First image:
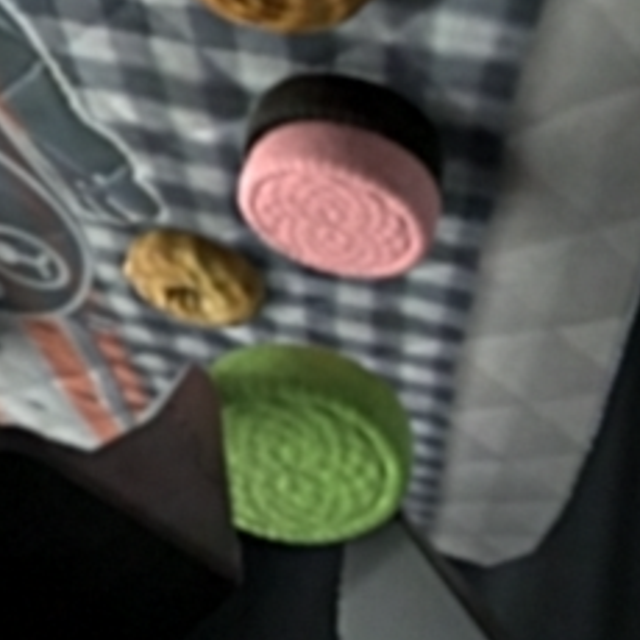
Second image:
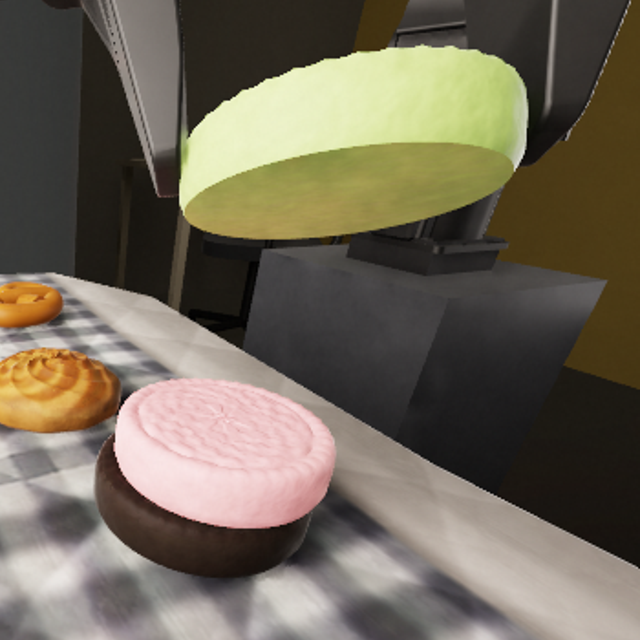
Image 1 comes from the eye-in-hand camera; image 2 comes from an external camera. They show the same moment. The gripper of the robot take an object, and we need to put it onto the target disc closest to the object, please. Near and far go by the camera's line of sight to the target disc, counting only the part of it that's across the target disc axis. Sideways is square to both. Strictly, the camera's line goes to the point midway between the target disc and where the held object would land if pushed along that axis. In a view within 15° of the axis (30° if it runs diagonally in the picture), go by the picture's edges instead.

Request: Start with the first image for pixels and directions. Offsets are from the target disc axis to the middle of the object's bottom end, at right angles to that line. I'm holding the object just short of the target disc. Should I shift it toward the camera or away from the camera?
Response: I should shift it toward the camera.

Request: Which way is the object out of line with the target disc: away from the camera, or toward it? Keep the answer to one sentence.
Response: It is out of line away from the camera.

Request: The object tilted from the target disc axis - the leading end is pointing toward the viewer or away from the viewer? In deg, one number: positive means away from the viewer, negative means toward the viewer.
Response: 23

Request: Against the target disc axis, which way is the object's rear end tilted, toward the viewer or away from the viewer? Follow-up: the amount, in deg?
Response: toward, 23 degrees

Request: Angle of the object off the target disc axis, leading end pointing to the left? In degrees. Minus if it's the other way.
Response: 4

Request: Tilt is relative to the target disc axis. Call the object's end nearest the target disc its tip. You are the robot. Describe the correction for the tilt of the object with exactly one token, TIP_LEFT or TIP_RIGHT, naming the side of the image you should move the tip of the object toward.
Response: TIP_RIGHT
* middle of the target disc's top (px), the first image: [331, 226]
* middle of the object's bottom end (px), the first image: [299, 426]
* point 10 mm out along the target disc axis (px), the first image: [317, 269]
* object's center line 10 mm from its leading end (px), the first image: [290, 469]
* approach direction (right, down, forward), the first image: [0.29, -0.80, 0.52]
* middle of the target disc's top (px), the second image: [223, 417]
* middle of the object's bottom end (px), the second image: [327, 203]
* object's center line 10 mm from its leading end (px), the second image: [330, 132]
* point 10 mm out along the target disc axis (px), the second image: [233, 368]
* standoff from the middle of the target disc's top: 38.3 mm
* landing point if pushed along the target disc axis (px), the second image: [270, 431]
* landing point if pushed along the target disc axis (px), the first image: [354, 251]
